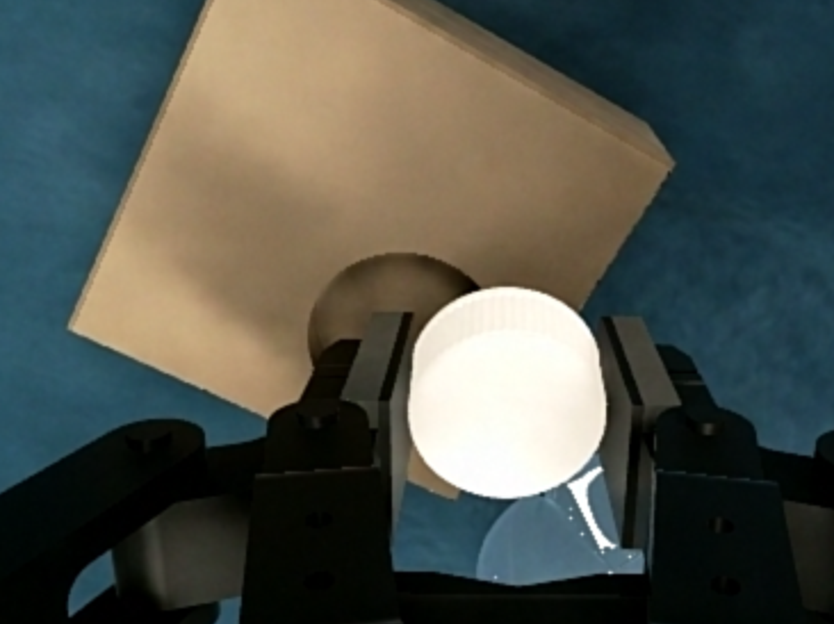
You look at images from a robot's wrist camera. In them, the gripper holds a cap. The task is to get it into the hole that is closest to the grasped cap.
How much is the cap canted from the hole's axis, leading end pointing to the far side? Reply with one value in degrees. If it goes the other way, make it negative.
-2

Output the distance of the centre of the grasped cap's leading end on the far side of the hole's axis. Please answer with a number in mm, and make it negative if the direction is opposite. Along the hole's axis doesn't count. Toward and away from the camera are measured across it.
1
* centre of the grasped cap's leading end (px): [505, 372]
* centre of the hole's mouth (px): [404, 342]
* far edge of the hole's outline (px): [401, 424]
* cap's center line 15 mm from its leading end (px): [508, 421]
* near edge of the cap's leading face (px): [512, 287]
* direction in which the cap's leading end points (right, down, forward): [-0.03, -0.44, 0.90]
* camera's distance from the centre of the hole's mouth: 16.3 cm
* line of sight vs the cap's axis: 31 degrees
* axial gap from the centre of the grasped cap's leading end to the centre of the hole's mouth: 6 mm
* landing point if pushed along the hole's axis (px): [504, 355]
